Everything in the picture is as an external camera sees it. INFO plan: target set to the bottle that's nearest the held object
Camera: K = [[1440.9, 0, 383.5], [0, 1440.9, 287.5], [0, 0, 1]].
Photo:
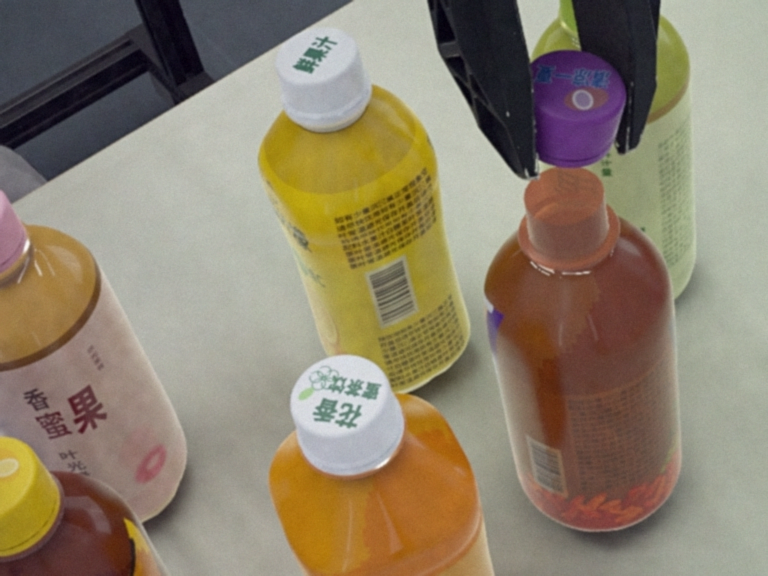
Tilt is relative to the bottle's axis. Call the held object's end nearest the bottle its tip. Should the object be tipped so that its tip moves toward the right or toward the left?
Its tip should move toward the right.

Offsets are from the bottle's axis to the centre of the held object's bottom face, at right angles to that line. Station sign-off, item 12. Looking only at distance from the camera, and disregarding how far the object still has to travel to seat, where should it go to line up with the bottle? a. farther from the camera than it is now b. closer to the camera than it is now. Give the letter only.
a

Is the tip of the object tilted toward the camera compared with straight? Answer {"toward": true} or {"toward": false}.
{"toward": false}

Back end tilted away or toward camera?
toward

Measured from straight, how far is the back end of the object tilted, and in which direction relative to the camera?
3°, toward the camera

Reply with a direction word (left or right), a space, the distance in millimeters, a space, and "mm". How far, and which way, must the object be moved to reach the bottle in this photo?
left 1.8 mm

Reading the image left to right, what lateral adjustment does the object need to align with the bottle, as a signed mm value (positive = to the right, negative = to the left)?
-1.8 mm

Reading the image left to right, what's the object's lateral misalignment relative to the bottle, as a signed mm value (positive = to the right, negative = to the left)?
+1.8 mm
